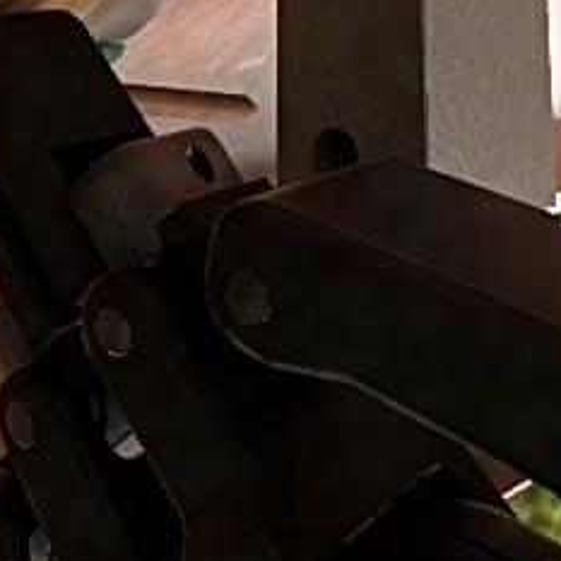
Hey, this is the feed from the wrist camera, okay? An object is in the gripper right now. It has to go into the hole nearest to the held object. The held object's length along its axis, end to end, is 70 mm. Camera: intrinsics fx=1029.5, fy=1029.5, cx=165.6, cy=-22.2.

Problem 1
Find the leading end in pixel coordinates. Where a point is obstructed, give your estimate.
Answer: (262, 110)
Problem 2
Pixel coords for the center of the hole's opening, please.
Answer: (334, 155)
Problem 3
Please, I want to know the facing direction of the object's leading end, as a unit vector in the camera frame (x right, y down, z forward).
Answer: [0.77, 0.14, 0.62]
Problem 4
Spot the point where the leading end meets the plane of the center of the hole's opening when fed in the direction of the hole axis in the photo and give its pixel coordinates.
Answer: (323, 116)
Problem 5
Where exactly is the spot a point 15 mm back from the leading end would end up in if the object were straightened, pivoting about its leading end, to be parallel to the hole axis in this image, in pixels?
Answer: (206, 104)
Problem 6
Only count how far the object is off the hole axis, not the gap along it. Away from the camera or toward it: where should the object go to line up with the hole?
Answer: Toward it
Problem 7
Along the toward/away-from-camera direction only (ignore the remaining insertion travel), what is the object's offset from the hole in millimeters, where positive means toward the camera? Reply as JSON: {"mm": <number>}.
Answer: {"mm": -2.5}
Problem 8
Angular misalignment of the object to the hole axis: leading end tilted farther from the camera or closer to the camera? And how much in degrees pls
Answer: 11° closer
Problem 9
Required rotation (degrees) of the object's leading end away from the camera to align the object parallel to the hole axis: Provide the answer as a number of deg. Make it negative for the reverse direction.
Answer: 11
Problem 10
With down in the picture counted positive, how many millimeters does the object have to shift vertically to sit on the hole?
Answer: 6.6 mm
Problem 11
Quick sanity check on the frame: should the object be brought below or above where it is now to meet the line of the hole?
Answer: Below
